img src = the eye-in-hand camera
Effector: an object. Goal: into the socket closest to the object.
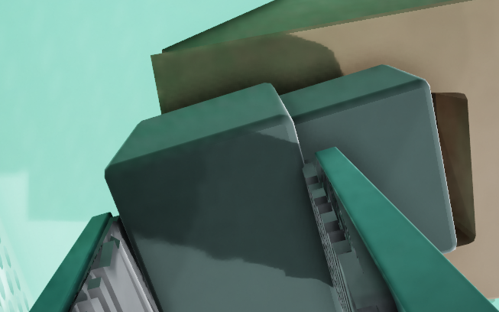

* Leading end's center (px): (280, 171)
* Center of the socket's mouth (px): (343, 187)
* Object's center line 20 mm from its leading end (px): (289, 200)
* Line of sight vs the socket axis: 17°
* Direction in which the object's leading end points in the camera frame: [0.04, -0.33, 0.94]
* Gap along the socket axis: 4.6 mm
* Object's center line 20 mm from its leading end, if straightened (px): (284, 190)
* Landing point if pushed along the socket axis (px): (279, 167)
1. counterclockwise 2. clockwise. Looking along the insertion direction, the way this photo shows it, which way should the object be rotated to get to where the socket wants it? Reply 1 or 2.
2
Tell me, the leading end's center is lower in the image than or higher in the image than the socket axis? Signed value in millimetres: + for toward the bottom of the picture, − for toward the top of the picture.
-4.9
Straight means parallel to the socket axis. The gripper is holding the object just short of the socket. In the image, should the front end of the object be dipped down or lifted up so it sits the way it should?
down
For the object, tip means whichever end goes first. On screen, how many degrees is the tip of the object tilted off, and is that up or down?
6°, up
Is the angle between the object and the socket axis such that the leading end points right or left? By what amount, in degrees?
Left, 4°
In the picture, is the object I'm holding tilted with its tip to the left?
Yes
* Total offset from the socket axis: 17.4 mm
